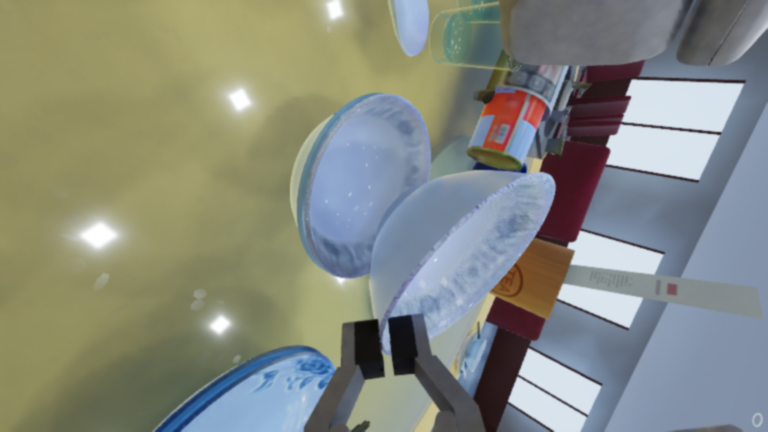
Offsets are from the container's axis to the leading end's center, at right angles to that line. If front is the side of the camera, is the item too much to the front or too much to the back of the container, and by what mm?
Too much to the back, 3 mm.
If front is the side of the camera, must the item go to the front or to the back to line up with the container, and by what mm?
To the front, 3 mm.
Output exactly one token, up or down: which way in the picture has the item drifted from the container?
down
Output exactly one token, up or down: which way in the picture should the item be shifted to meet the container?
up
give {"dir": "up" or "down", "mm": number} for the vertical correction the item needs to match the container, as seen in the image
{"dir": "up", "mm": 8}
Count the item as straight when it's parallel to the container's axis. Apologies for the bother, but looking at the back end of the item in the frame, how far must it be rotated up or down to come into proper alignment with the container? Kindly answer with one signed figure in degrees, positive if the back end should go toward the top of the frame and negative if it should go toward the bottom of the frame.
+19°
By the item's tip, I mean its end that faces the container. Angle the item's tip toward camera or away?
toward
